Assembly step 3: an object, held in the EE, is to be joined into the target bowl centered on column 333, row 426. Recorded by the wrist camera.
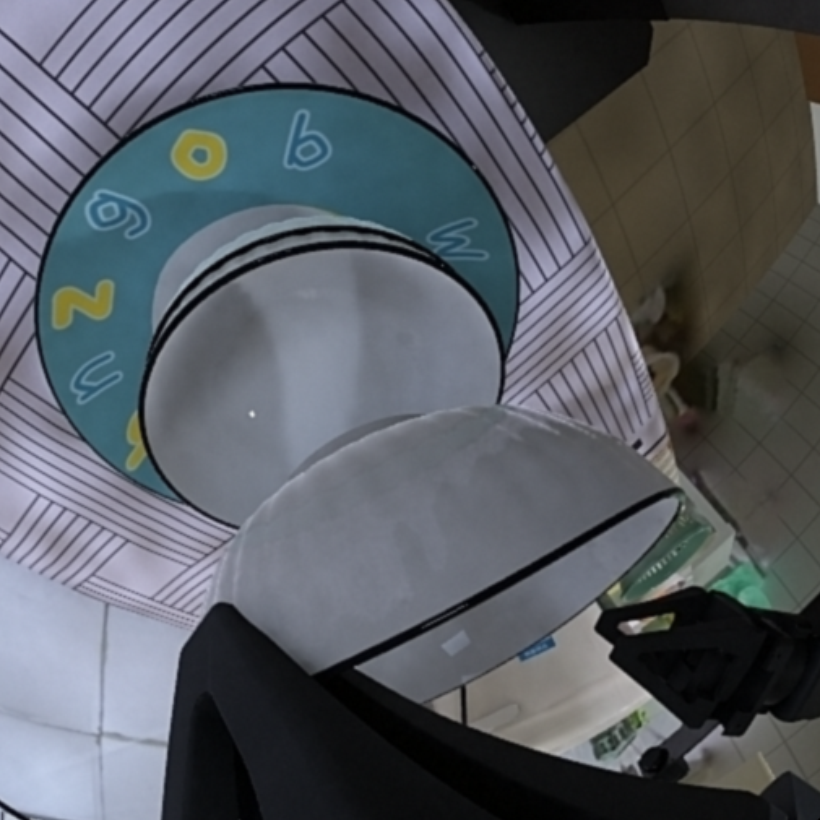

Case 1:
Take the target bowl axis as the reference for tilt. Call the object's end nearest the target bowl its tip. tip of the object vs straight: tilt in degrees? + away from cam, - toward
-7°
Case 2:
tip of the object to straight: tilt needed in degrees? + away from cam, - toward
+7°
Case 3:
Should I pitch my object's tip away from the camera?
Yes.
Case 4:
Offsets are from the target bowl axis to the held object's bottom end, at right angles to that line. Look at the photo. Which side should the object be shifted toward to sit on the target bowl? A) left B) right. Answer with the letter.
A
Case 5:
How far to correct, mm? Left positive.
5 mm
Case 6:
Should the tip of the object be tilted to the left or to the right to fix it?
The tip should be tilted to the right.
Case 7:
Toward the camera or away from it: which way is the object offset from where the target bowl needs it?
Away
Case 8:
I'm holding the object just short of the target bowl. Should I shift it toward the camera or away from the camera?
I should shift it toward the camera.
